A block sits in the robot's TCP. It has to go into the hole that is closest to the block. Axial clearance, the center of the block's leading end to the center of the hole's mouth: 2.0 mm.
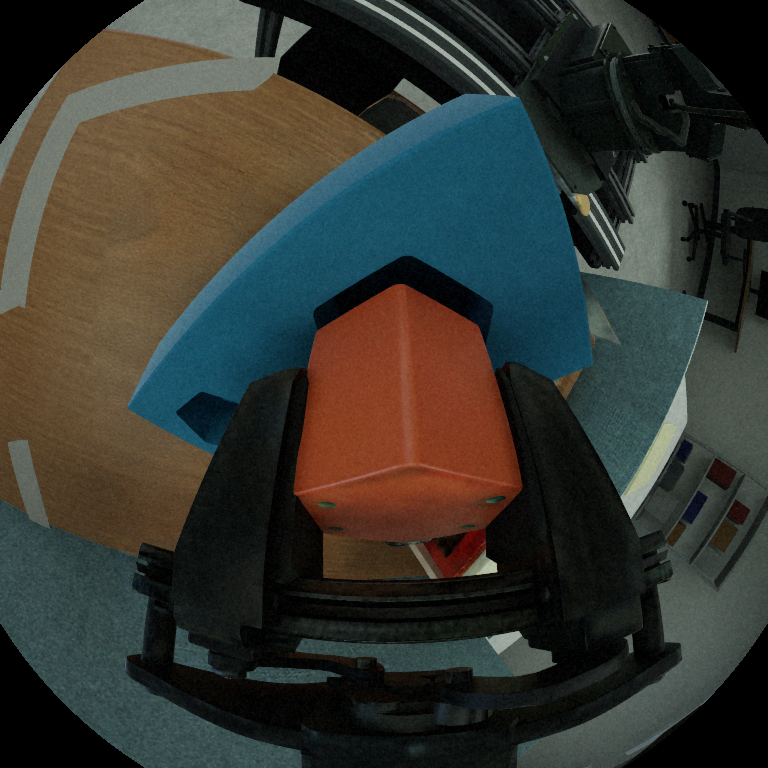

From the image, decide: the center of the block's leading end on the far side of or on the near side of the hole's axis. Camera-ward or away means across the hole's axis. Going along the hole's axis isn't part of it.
far side
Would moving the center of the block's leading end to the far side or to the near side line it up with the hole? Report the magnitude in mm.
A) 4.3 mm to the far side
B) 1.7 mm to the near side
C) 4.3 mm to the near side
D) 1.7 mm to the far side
C
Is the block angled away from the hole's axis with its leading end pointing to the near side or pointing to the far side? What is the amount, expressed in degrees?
far side, 3°
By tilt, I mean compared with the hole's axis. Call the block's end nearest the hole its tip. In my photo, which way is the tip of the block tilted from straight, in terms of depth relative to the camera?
Away from the camera
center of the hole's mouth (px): [406, 342]
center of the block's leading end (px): [400, 360]
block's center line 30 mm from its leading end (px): [406, 473]
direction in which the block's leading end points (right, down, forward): [0.00, -0.76, 0.65]
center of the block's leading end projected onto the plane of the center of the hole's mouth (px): [400, 355]
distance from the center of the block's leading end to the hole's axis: 4.7 mm
